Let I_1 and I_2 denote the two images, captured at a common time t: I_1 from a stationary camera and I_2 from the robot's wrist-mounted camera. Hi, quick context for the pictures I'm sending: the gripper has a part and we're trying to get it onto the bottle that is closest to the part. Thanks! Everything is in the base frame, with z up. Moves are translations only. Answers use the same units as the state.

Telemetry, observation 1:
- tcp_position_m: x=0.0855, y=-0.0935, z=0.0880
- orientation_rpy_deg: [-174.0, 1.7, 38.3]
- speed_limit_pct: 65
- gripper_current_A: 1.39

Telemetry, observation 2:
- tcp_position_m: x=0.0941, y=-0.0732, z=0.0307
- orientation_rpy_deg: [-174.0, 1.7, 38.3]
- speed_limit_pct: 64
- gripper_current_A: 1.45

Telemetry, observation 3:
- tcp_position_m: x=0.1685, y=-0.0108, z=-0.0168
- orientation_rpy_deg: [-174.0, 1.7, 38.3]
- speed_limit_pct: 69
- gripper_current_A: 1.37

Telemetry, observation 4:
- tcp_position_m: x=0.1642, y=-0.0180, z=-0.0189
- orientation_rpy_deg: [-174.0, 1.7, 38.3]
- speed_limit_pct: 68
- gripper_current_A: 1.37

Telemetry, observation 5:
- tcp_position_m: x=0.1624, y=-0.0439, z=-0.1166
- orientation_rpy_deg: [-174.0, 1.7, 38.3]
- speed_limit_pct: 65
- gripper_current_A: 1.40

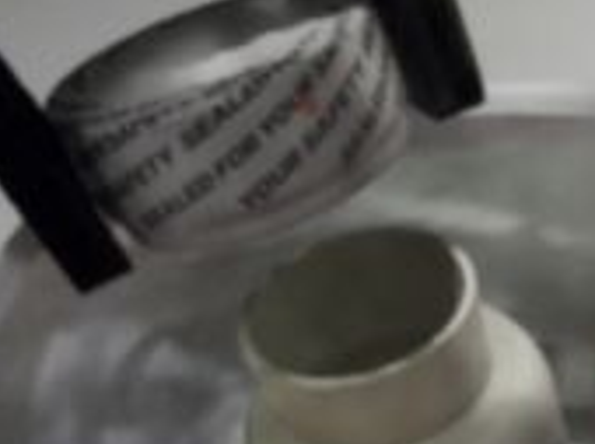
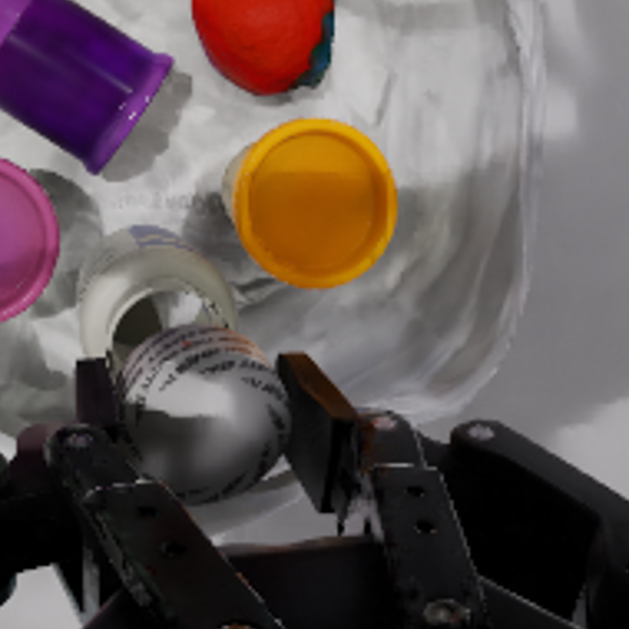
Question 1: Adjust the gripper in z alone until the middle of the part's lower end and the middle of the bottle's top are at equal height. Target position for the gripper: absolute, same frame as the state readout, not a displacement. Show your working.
Now at x=0.1624, y=-0.0439, z=-0.1166
Move by x=0.0000, y=0.0000, z=-0.0193
x: 0.1624 + 0.0000 = 0.1624
y: -0.0439 + 0.0000 = -0.0439
z: -0.1166 - 0.0193 = -0.1359
Answer: x=0.1624, y=-0.0439, z=-0.1359

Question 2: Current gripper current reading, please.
1.40 A

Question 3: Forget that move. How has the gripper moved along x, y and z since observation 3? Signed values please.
x=-0.0061, y=-0.0331, z=-0.0998

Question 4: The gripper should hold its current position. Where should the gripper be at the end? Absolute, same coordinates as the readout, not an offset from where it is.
x=0.1624, y=-0.0439, z=-0.1166
